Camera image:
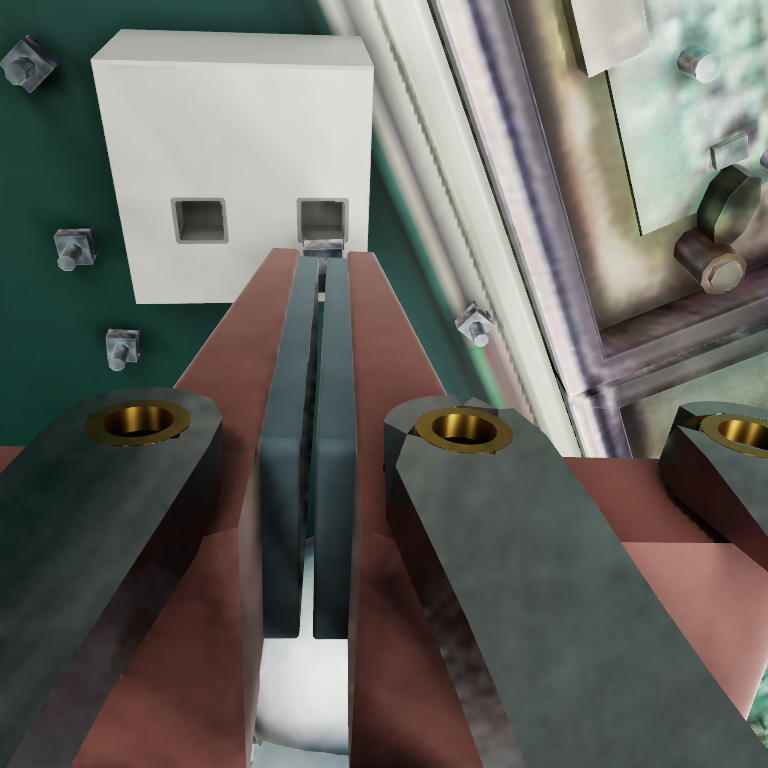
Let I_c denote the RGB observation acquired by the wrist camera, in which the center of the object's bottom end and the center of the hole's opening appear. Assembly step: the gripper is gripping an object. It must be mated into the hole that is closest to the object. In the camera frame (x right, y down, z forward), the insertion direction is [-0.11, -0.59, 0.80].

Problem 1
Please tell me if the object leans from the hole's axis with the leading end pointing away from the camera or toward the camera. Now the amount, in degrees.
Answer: 1° away
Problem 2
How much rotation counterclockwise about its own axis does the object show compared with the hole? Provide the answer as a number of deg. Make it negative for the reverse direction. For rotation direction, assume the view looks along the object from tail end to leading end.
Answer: 4
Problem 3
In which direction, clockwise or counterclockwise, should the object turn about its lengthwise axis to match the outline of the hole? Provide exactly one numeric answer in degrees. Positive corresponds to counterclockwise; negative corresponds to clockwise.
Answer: -4
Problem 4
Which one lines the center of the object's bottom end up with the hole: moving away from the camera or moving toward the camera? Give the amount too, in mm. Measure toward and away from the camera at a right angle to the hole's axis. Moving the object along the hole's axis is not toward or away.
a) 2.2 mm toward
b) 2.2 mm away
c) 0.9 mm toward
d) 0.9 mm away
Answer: a
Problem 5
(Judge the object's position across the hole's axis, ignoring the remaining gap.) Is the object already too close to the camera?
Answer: No
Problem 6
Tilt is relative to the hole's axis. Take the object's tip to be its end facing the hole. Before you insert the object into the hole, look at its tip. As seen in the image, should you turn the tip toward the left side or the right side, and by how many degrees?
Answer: The left side, 5 degrees
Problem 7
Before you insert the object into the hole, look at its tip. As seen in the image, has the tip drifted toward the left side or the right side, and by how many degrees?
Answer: The right side, 5 degrees
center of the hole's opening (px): [322, 221]
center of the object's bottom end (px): [325, 252]
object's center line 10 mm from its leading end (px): [322, 281]
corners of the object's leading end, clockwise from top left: [303, 238], [344, 237], [346, 267], [306, 268]
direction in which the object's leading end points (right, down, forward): [-0.02, -0.59, 0.81]
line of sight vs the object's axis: 26°
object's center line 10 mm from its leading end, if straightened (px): [328, 282]
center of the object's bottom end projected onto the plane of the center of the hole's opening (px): [323, 233]
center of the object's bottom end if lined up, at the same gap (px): [324, 240]
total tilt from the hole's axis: 5°
